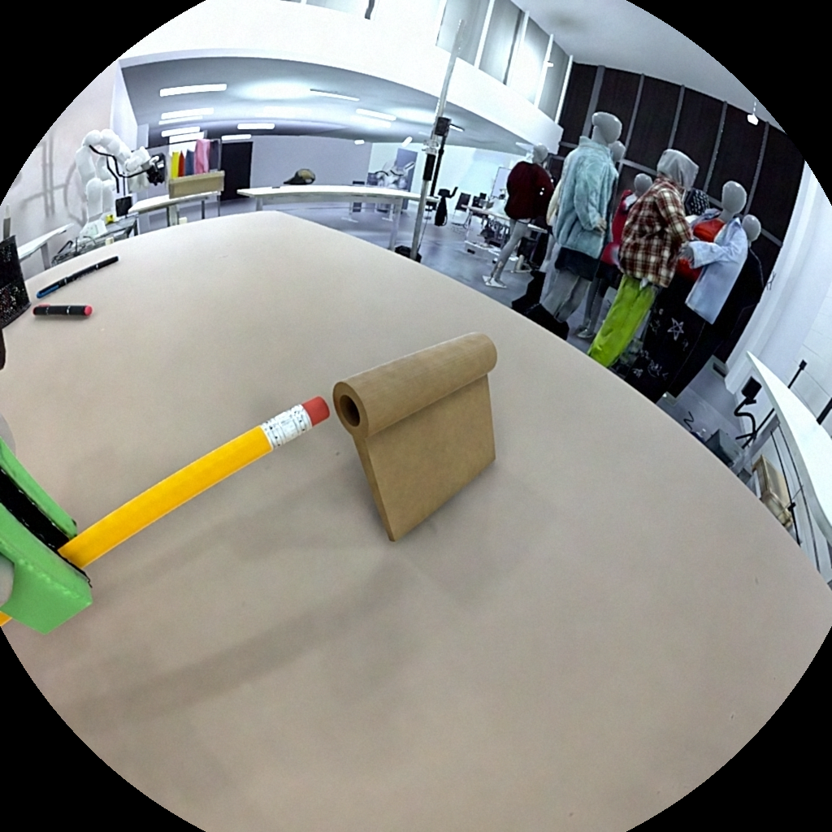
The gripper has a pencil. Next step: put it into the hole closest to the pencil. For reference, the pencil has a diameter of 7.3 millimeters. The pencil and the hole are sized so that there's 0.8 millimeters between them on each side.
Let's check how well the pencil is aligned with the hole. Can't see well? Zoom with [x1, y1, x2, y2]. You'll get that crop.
[220, 320, 390, 490]
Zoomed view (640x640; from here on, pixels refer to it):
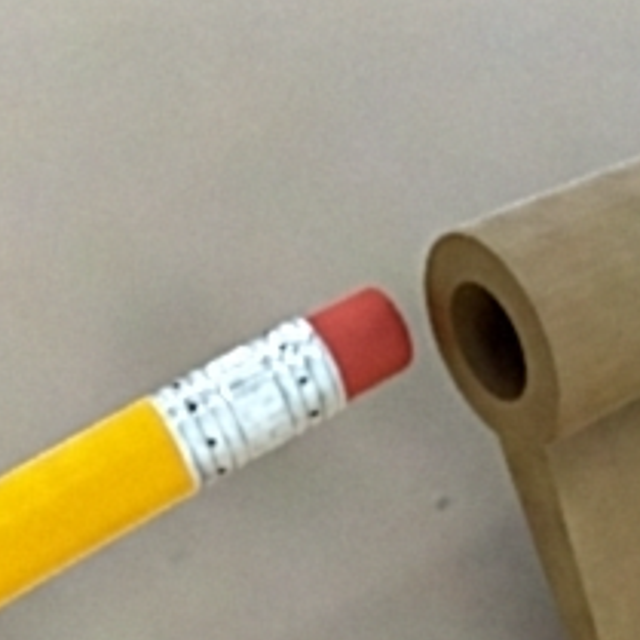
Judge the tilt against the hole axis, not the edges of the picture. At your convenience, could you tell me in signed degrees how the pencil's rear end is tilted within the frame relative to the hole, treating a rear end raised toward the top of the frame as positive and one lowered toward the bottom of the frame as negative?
-3.7°
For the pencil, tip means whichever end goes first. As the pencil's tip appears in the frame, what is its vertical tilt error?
Tip tilted up
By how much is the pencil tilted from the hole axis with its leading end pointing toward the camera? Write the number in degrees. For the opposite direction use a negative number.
3.7
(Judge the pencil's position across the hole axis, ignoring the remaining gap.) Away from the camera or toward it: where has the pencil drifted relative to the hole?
Away from it
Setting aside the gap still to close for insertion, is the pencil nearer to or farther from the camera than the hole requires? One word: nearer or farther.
farther
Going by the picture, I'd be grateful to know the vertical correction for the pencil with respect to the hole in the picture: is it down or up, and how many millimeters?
Down, 3.8 mm
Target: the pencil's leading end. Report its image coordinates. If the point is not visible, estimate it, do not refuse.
(392, 324)
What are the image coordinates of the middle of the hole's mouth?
(487, 342)
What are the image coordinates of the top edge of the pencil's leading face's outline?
(371, 283)
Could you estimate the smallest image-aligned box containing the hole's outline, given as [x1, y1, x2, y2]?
[450, 280, 527, 402]
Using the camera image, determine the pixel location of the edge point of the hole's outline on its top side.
(460, 281)
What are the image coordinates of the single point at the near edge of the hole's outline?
(516, 330)
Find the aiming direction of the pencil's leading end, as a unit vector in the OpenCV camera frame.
[0.71, -0.45, 0.54]
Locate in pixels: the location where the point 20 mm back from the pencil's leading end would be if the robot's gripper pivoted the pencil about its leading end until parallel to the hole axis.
(143, 437)
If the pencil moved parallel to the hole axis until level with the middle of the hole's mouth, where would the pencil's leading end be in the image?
(420, 312)
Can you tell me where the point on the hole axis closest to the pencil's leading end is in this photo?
(457, 356)
